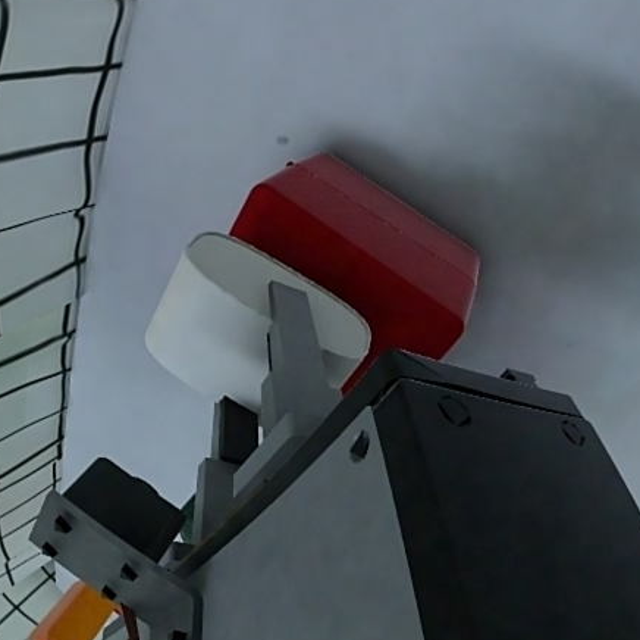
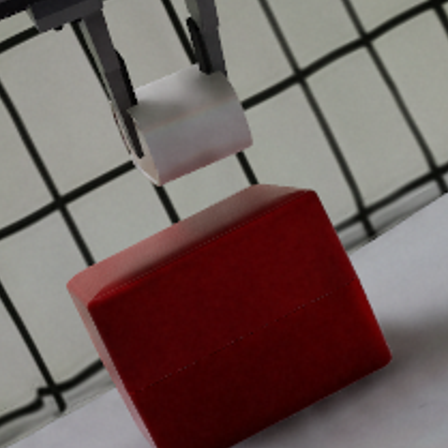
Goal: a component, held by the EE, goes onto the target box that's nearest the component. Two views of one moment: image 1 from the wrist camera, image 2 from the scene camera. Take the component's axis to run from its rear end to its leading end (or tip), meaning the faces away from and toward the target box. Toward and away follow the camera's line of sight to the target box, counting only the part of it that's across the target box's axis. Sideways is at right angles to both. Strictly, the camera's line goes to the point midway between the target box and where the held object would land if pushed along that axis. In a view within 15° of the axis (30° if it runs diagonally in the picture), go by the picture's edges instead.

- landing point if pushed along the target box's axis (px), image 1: (293, 288)
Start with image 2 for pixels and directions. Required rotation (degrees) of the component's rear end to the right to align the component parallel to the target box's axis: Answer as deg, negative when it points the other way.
-5
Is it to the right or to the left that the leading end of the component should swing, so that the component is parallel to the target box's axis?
right
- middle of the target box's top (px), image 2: (178, 232)
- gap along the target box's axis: 22.5 mm
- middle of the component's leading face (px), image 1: (269, 312)
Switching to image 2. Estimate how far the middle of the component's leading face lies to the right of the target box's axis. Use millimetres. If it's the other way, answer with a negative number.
18.9
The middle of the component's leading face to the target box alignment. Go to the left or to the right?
left
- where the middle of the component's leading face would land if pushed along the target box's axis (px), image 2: (216, 208)
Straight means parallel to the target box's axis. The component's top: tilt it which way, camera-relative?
Away from the camera.
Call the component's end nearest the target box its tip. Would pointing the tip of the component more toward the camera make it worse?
No
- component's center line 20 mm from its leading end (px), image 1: (253, 339)
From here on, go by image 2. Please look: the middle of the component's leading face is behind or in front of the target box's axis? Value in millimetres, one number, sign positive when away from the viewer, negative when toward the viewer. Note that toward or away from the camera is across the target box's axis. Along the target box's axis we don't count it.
17.5
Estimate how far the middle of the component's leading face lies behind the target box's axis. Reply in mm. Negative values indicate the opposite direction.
17.5
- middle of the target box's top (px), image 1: (298, 342)
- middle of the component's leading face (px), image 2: (193, 161)
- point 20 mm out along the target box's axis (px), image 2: (157, 189)
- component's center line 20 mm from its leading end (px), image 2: (177, 118)
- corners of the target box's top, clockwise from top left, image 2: (79, 269), (247, 184), (290, 190), (99, 286)
